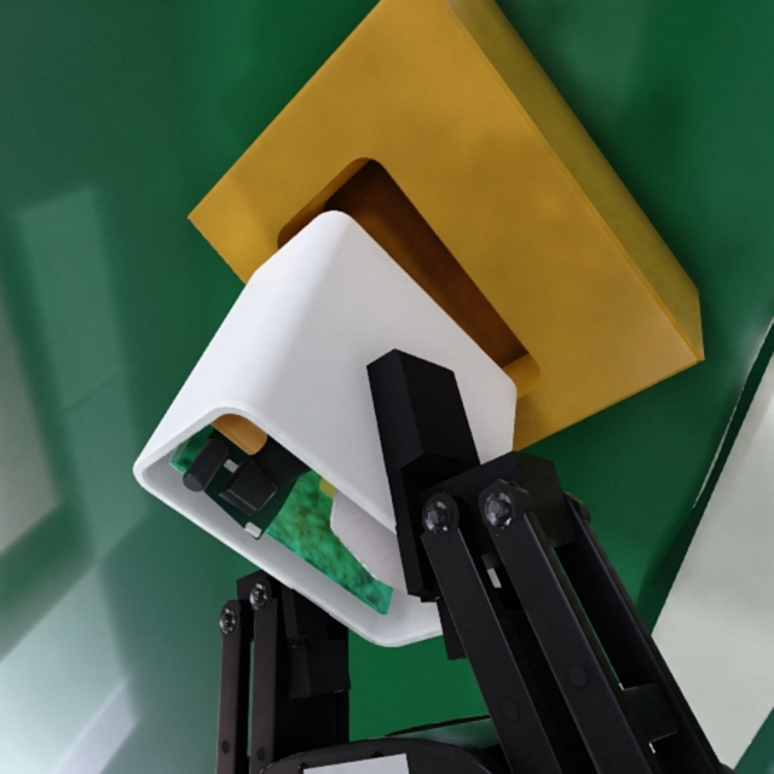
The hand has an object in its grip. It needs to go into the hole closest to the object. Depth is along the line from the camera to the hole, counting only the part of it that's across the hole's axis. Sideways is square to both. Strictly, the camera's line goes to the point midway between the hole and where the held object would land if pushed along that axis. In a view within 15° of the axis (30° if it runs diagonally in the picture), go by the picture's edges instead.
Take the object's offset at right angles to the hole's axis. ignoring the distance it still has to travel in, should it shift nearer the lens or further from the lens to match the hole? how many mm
nearer the lens, 3.8 mm
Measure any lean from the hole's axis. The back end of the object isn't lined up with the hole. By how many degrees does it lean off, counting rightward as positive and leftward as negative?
+13°
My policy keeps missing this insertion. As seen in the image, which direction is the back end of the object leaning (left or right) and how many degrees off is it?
Right, 13 degrees
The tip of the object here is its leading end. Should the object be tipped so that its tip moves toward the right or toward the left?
Its tip should move toward the right.
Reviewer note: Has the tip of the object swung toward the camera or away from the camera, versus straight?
The tip has swung 5° toward the camera.
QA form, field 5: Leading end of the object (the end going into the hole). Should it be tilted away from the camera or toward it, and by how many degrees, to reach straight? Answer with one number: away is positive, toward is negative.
5°
